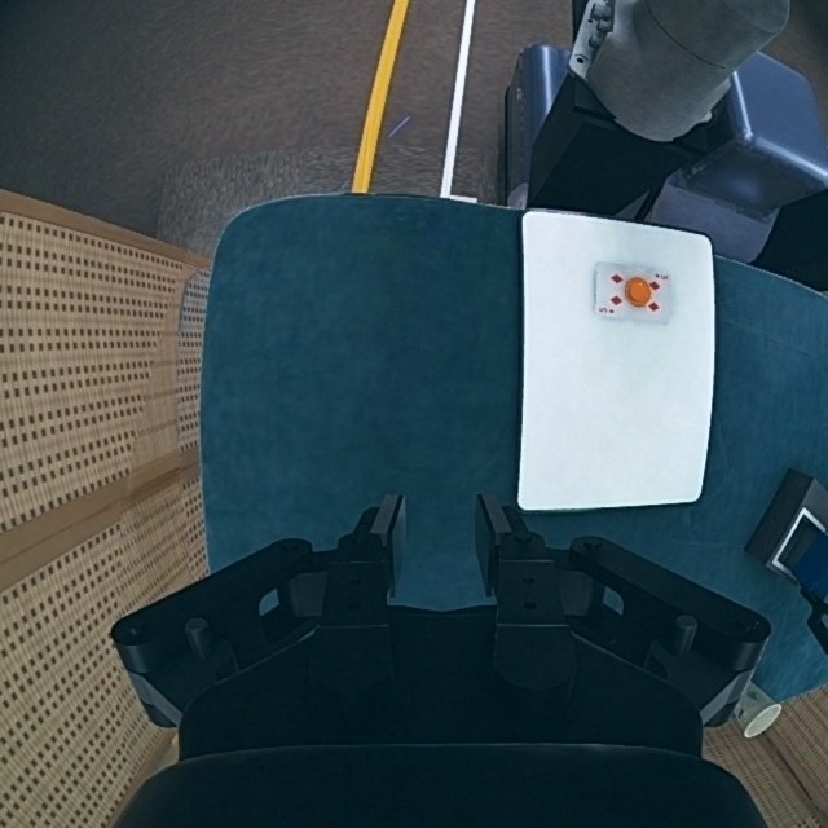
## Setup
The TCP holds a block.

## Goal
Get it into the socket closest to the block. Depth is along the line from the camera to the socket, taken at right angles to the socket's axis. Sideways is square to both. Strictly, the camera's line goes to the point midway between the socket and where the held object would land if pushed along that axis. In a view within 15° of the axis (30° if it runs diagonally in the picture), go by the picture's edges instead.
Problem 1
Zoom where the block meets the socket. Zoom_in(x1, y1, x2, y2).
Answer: zoom_in(698, 460, 828, 590)
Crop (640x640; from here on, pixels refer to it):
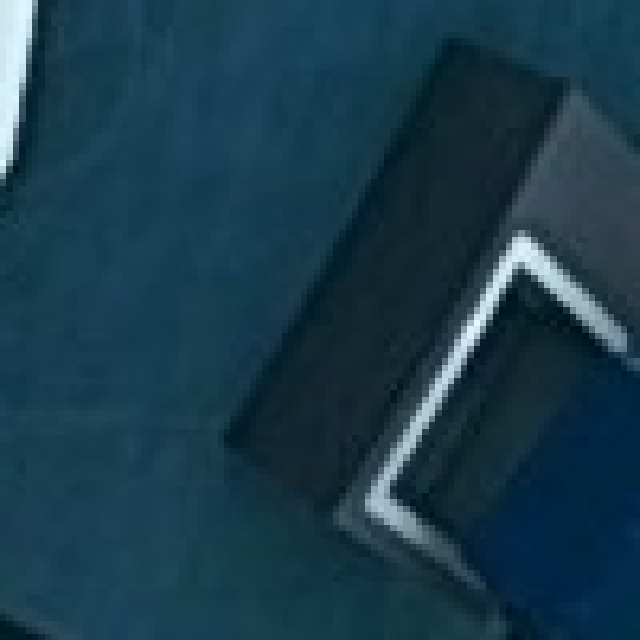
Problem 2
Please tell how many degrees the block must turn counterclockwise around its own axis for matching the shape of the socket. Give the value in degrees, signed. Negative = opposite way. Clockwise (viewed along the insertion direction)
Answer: -6
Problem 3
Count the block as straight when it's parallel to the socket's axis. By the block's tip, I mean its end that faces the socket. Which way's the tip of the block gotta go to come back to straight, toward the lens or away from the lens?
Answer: Away
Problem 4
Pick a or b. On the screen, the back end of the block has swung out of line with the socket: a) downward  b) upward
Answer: a
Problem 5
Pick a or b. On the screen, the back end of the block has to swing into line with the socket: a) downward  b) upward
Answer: b
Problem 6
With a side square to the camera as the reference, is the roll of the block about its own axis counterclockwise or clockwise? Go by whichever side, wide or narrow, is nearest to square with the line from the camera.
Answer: Counterclockwise
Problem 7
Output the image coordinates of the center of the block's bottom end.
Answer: (553, 456)
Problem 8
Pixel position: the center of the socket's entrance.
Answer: (505, 420)
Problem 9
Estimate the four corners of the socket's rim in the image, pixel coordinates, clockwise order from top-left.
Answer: (518, 259), (613, 350), (487, 568), (384, 493)
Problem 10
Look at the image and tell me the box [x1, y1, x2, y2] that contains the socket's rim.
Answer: [384, 259, 613, 568]
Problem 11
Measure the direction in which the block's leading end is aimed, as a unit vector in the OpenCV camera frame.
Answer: [-0.20, -0.42, 0.88]
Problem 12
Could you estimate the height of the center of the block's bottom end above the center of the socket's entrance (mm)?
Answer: 21
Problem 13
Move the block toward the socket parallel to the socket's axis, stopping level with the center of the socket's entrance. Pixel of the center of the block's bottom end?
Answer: (502, 424)
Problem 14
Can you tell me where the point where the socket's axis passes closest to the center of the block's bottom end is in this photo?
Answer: (556, 451)
